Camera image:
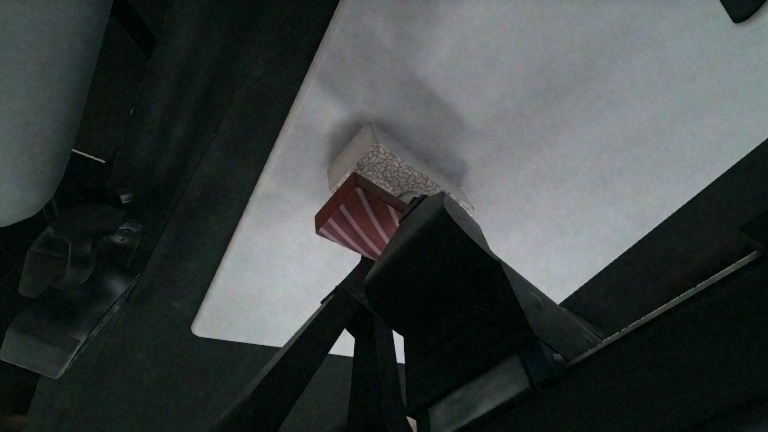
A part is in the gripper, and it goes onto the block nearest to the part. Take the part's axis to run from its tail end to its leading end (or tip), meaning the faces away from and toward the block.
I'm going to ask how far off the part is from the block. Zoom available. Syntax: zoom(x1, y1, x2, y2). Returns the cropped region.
zoom(210, 110, 500, 400)
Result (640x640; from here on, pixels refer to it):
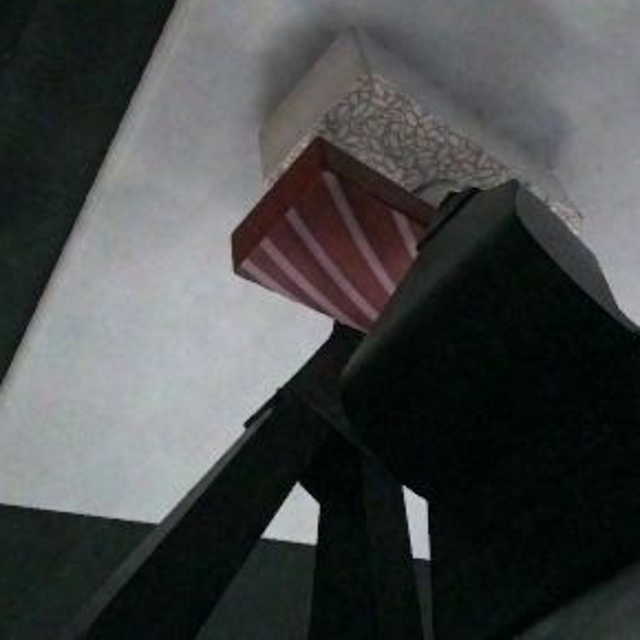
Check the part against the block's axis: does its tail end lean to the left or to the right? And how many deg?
0°
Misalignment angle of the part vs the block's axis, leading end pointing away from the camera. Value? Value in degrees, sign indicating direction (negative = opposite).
-2
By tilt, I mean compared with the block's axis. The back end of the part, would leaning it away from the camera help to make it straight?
No
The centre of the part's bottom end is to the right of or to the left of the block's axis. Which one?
left
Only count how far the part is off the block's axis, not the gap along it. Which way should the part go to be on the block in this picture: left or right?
right
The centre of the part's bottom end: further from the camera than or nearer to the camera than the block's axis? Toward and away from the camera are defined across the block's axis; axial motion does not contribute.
nearer
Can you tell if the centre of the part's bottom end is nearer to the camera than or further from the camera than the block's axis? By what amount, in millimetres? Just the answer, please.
7.8 mm nearer
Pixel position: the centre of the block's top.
(437, 211)
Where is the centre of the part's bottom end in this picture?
(432, 274)
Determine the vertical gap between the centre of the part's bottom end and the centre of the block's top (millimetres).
25.9
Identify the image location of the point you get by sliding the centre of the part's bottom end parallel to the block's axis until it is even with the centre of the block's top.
(403, 195)
